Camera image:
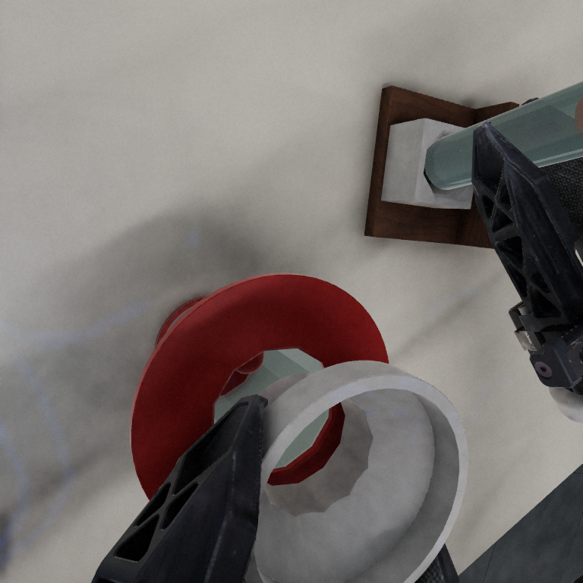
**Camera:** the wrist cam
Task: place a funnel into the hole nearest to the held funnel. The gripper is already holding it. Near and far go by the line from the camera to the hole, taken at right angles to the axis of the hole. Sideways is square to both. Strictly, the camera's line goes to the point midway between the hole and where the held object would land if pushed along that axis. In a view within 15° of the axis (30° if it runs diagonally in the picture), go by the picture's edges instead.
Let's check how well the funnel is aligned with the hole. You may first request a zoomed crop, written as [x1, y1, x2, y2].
[150, 260, 400, 510]
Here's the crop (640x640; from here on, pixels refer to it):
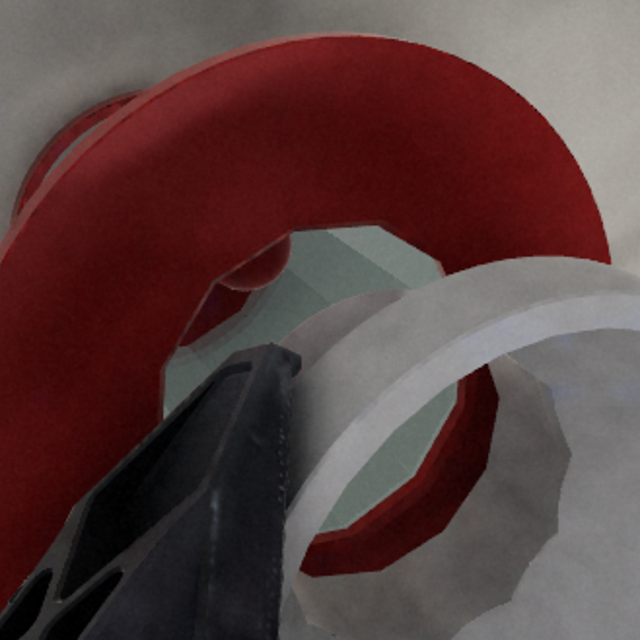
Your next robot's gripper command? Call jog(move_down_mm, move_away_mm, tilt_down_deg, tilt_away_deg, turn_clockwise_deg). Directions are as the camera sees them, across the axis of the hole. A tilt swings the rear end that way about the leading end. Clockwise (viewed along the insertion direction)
jog(-0.2, -3.7, -1, 1, 0)
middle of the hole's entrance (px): (327, 394)
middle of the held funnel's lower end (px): (371, 438)
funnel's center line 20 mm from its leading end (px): (453, 522)
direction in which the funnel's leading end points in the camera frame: [-0.43, -0.17, 0.89]
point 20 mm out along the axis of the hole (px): (405, 468)
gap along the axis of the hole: 7.5 mm
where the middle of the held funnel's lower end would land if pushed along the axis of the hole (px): (343, 412)
